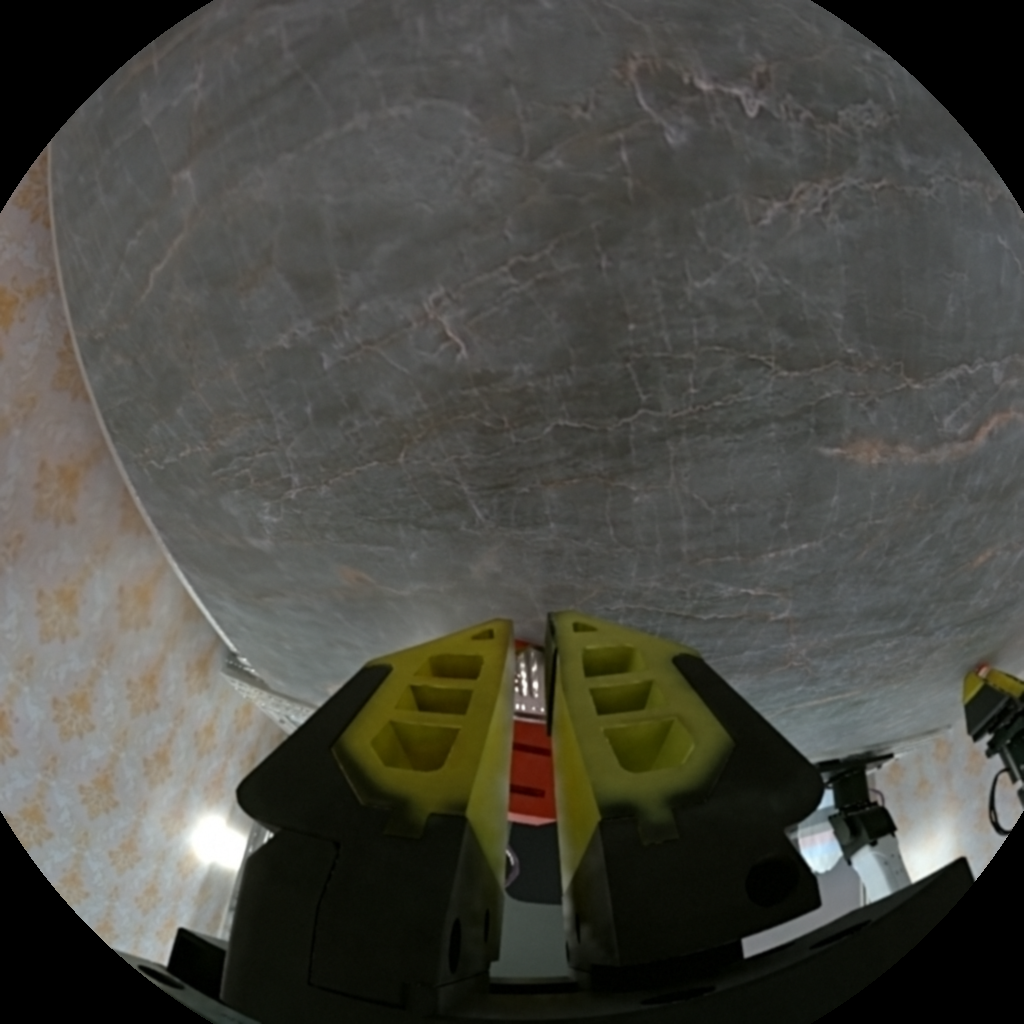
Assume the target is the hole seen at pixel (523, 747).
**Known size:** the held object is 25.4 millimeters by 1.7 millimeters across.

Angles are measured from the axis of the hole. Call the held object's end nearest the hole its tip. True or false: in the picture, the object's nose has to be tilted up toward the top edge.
True
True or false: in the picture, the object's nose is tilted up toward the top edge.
False
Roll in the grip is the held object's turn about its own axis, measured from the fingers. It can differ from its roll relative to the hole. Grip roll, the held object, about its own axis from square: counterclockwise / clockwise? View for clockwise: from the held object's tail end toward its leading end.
clockwise
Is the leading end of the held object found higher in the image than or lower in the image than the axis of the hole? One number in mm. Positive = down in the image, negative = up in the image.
4.3
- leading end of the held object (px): [534, 719]
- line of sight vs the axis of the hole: 19 degrees
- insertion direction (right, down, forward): [-0.21, 0.72, 0.67]
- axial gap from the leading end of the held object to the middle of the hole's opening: 57.5 mm
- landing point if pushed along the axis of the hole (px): [502, 755]
